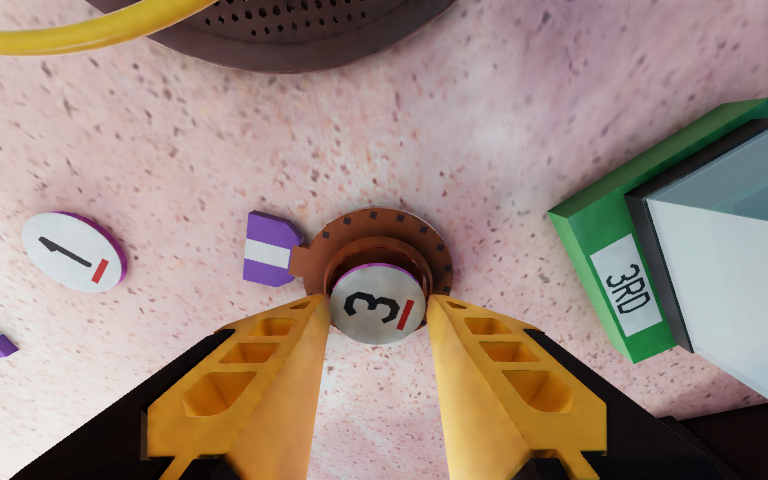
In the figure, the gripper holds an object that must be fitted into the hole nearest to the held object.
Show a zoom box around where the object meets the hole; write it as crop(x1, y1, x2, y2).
crop(280, 180, 480, 380)
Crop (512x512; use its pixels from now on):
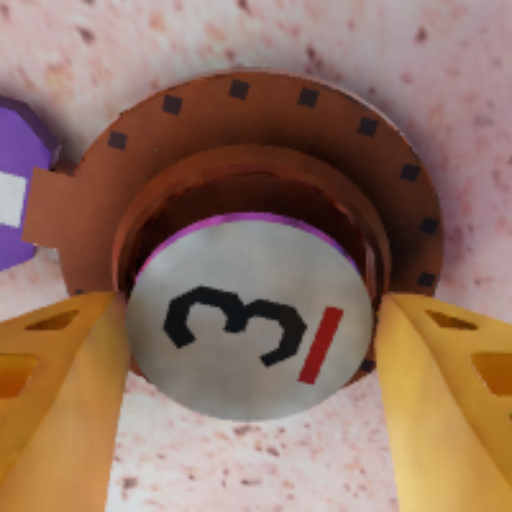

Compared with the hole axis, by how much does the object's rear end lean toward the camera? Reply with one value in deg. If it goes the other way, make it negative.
0

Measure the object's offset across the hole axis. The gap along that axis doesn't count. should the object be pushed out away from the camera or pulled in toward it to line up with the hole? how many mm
pulled in toward the camera, 3 mm
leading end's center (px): (250, 316)
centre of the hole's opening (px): (251, 285)
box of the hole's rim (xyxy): [128, 175, 372, 381]
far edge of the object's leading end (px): (247, 407)
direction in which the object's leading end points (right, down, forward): [-0.02, -0.37, 0.93]
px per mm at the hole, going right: 5.7

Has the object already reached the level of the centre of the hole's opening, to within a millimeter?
no
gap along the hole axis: 5 mm
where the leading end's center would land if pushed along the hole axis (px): (250, 299)
